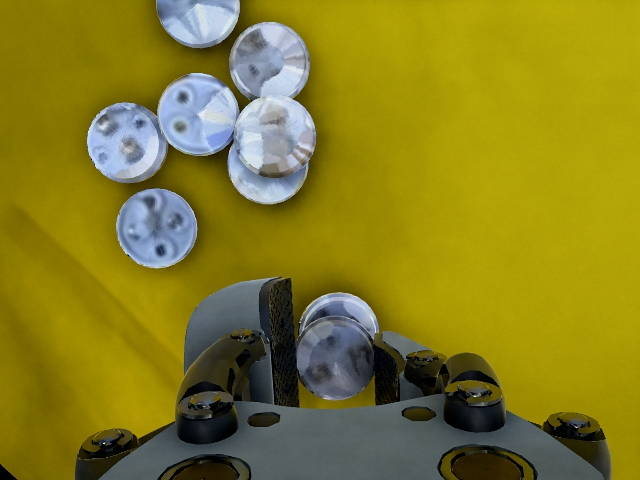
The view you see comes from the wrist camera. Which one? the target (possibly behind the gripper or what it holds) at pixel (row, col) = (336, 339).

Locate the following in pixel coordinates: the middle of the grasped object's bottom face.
[335, 356]
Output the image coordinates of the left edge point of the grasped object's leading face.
[293, 359]
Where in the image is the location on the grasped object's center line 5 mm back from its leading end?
[335, 360]
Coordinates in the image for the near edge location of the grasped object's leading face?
[331, 315]
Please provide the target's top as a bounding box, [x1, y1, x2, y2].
[302, 300, 375, 371]
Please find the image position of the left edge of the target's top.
[302, 339]
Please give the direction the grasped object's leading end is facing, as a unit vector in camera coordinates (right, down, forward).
[0.01, -0.04, 1.00]
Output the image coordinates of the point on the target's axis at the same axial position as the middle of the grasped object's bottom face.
[339, 339]
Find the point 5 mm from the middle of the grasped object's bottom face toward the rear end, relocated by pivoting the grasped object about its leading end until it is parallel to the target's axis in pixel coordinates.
[335, 361]
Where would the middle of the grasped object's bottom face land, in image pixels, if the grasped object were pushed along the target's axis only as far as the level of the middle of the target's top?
[334, 352]
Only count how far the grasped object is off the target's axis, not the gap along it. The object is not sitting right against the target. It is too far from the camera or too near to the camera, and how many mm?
Too far from the camera, by 5.3 mm.
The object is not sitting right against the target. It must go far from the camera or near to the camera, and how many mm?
Near to the camera, by 5.3 mm.
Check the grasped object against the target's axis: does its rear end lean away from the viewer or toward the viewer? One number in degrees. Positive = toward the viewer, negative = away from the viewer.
3
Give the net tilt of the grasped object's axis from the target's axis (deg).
3
